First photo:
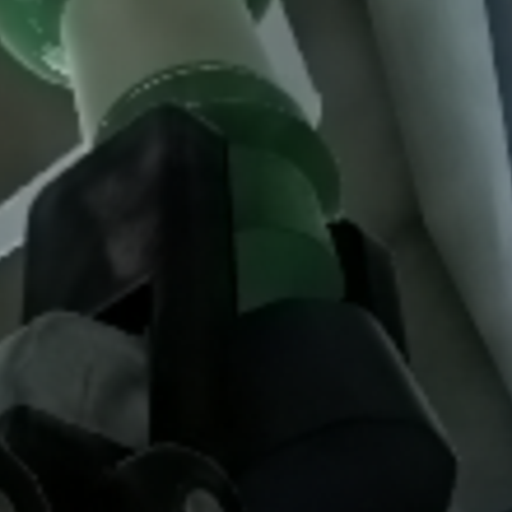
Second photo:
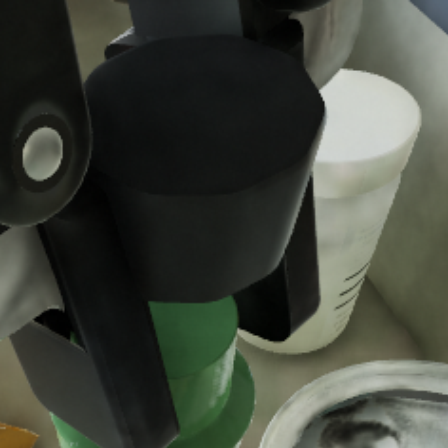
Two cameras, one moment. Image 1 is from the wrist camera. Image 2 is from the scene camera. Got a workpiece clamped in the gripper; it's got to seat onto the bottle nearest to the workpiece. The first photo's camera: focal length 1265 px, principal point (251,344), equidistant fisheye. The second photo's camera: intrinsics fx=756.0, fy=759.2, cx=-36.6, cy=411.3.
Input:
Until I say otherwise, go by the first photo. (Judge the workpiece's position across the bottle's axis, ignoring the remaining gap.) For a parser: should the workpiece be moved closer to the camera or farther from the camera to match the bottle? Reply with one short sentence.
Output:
It should be moved farther from the camera.
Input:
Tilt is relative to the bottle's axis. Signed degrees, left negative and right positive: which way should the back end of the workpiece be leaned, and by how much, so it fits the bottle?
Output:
-4°
